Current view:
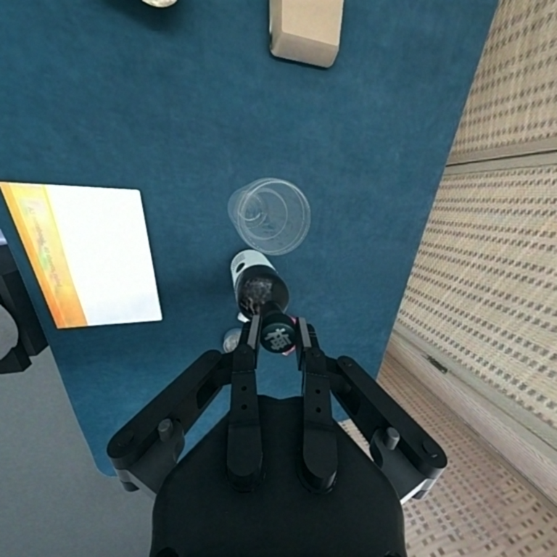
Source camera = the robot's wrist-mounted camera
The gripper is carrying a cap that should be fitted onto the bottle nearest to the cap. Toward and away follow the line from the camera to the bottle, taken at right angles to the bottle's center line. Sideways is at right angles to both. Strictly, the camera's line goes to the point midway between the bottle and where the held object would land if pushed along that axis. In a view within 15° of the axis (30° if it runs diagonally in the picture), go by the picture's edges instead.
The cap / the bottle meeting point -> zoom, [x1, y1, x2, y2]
[210, 260, 310, 360]
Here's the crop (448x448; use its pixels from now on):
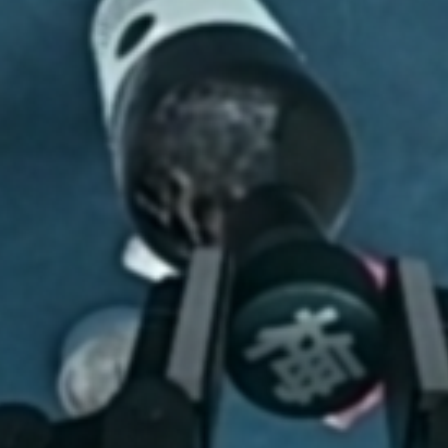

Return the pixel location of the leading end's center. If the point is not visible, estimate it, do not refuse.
(305, 305)

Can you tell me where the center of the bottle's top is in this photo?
(286, 272)

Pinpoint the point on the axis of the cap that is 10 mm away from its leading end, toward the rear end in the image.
(306, 338)

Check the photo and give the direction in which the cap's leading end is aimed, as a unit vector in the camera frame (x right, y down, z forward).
[-0.01, -0.36, 0.93]

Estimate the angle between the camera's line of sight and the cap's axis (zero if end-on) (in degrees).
35

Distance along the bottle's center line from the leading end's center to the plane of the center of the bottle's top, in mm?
28 mm

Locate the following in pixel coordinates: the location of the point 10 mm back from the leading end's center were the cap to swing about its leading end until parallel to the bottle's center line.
(320, 337)

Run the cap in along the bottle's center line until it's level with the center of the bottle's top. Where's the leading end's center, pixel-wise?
(271, 231)

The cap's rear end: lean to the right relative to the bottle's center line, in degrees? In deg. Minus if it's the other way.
-14

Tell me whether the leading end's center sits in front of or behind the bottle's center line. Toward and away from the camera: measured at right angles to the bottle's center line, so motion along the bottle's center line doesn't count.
in front

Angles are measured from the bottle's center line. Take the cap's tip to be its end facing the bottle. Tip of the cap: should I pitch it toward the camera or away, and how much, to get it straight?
Toward, 6°

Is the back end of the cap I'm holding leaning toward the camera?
Yes.

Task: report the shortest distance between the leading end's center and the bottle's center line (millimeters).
12
